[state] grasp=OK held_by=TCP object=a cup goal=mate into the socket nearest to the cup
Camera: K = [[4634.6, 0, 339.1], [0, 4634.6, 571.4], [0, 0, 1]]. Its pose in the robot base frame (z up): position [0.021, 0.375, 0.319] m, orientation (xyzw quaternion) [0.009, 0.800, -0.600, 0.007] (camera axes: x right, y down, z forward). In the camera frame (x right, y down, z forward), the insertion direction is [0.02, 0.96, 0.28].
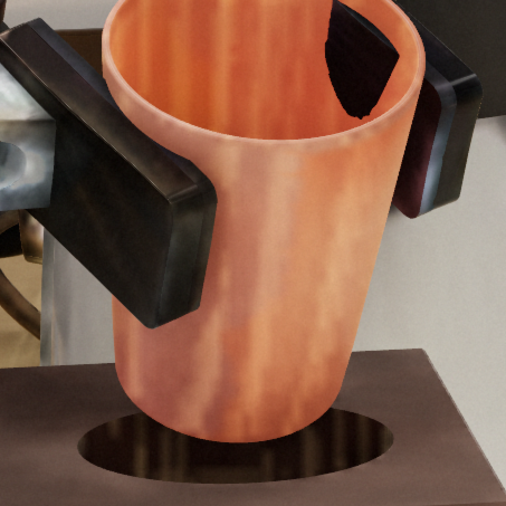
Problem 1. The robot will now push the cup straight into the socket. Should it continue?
Not yet. Tilt the cup's tail end 6° to the left and 25° away from the viewer, pivoting on its lower end. Then push it straight in.

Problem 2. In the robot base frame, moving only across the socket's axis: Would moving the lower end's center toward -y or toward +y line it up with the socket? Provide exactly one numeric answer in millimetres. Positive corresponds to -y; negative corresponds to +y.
0

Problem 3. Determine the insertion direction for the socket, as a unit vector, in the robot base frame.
[0.00, 0.00, -1.00]

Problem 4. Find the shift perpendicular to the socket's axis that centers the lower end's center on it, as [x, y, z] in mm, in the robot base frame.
[-0.8, 0.5, 0.0]

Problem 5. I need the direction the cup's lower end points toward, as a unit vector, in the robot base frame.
[0.12, -0.41, -0.90]

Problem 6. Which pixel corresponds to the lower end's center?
[227, 375]

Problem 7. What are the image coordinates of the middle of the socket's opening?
[235, 441]

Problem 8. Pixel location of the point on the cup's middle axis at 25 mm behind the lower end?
[244, 221]

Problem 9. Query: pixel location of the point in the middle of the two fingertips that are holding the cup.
[328, 213]

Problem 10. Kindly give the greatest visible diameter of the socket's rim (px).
316

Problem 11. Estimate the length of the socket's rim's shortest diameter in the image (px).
81

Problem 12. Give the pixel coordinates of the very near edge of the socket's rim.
[237, 483]

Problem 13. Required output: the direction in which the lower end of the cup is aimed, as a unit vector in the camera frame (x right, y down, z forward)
[-0.10, 0.75, 0.65]

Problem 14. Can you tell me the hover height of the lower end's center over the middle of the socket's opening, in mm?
9

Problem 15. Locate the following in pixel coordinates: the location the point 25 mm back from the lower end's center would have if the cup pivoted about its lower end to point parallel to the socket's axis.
[222, 187]

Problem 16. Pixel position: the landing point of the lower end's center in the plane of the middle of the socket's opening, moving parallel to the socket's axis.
[229, 440]
